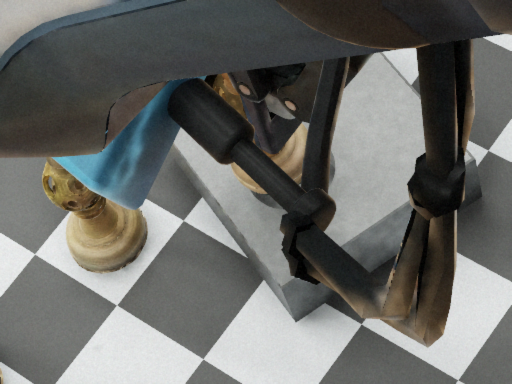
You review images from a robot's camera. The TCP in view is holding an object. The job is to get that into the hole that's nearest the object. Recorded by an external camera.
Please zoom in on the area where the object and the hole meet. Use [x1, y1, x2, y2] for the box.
[210, 80, 380, 250]
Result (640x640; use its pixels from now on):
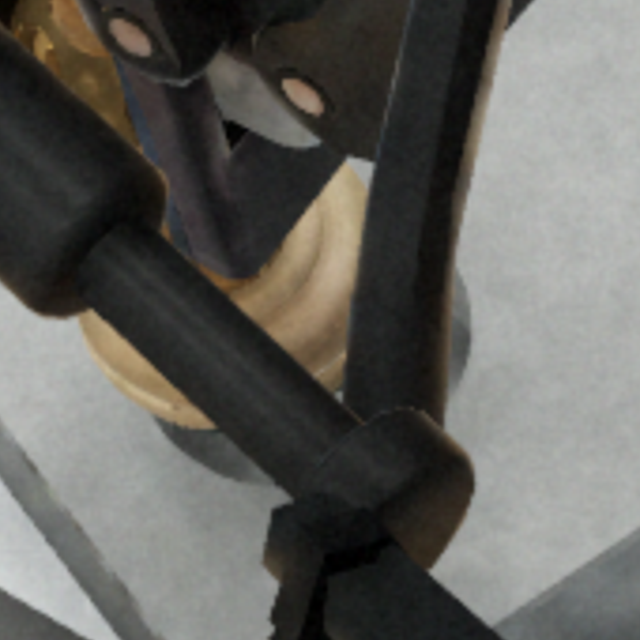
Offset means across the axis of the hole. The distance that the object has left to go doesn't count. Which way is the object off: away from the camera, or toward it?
toward
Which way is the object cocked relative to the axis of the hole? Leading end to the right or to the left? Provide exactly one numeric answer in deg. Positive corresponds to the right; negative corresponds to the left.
0
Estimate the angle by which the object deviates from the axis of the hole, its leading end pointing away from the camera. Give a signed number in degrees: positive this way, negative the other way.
2
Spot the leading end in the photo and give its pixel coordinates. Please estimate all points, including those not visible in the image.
x=239, y=297
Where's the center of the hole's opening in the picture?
x=302, y=338
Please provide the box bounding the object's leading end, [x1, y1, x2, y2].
[85, 162, 394, 435]
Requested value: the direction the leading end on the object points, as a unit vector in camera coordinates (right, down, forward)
[0.19, 0.46, 0.87]
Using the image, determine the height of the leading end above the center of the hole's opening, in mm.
14 mm
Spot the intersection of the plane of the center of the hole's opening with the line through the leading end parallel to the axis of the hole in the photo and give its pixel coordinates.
x=269, y=375
